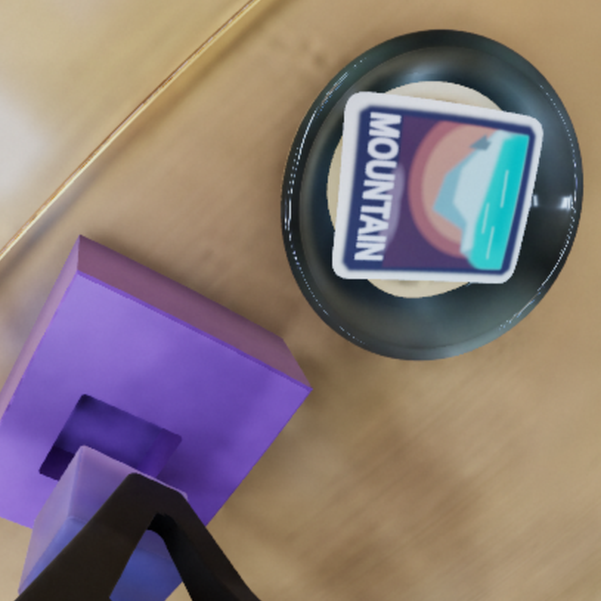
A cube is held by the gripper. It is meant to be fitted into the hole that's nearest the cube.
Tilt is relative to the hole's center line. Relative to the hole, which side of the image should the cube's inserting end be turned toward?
Left
